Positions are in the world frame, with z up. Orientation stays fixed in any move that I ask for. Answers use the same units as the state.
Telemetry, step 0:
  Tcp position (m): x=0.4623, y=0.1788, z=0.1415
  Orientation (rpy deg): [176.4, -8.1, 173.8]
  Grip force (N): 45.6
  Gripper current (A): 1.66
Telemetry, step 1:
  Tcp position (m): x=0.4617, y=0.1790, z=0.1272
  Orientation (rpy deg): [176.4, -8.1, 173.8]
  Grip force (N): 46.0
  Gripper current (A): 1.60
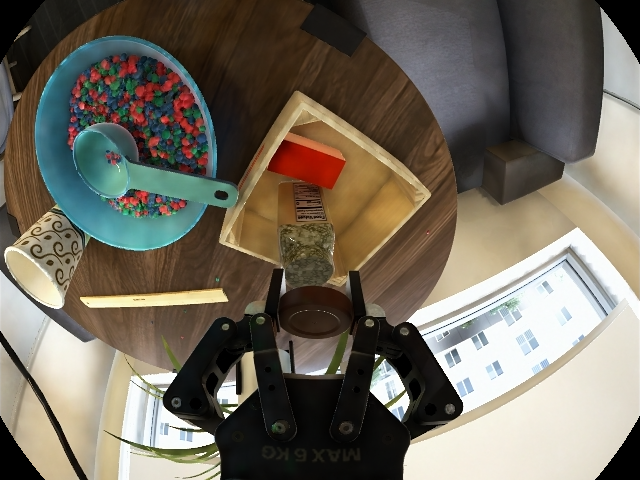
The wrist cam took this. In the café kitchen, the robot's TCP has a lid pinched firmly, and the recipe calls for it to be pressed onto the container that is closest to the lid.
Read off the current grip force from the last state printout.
46.0 N

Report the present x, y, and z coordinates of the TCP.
x=0.4617, y=0.1790, z=0.1272

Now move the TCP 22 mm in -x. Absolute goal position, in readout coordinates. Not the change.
x=0.4397, y=0.1790, z=0.1272
